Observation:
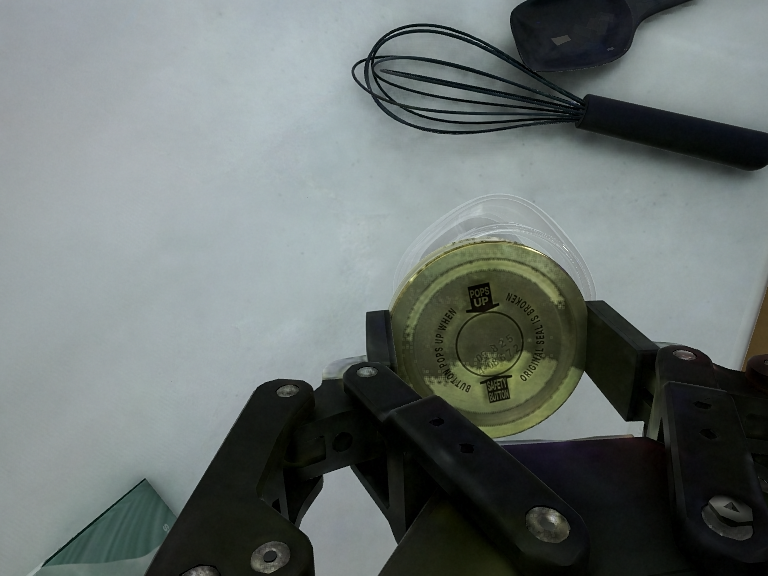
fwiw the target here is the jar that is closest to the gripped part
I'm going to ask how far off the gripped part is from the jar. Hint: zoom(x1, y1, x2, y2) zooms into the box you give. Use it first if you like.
zoom(200, 10, 660, 470)
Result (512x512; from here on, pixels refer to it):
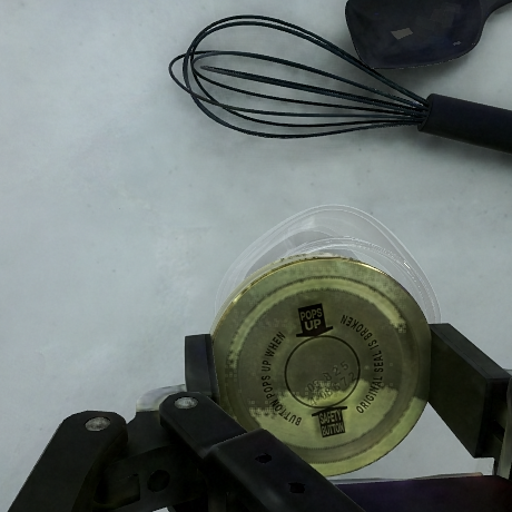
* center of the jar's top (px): [342, 331]
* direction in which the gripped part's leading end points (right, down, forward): [-0.04, -0.20, 0.98]
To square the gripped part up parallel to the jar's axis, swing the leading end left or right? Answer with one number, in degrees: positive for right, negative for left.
7.5
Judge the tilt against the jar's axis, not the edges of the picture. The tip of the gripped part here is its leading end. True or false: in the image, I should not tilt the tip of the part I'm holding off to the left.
True
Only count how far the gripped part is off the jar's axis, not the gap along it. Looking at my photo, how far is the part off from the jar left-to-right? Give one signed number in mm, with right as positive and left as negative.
-10.8 mm
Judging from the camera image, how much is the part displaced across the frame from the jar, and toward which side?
10.8 mm toward the left
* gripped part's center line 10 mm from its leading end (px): [321, 371]
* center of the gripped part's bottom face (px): [313, 361]
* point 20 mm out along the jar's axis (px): [352, 341]
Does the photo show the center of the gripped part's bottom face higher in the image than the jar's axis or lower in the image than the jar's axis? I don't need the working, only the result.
lower
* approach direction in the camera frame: [0.09, -0.10, 0.99]
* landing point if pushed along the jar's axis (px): [308, 352]
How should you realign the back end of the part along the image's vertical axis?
Tilt it up
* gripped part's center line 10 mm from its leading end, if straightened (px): [316, 368]
